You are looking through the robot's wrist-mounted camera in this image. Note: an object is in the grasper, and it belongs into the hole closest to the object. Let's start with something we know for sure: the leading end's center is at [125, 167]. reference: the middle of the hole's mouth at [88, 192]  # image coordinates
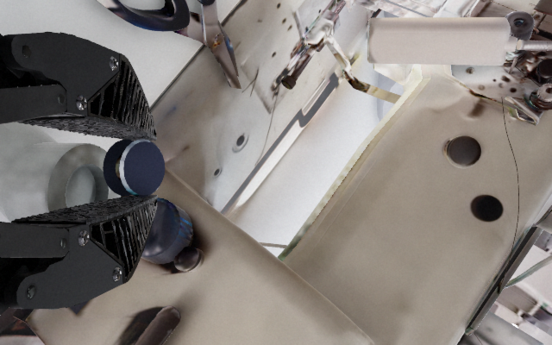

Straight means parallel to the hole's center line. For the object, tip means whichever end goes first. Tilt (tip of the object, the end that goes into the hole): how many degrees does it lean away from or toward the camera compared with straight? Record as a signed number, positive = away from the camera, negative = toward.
11°
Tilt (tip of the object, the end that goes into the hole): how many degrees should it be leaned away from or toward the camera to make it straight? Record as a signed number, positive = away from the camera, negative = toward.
-11°
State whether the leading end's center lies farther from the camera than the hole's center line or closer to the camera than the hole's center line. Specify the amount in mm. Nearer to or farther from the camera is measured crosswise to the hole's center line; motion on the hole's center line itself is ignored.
1.6 mm farther
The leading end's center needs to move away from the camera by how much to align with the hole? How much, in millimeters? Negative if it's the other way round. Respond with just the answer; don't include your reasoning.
-1.6
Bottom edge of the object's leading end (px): [123, 196]
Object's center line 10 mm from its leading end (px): [140, 168]
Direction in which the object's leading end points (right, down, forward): [-0.85, -0.03, 0.52]
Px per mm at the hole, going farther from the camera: 1.6
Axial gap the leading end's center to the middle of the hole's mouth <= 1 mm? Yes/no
No
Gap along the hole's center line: 18.8 mm
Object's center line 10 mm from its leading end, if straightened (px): [143, 168]
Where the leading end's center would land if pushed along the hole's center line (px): [92, 166]
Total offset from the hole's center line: 12.5 mm
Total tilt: 11 degrees
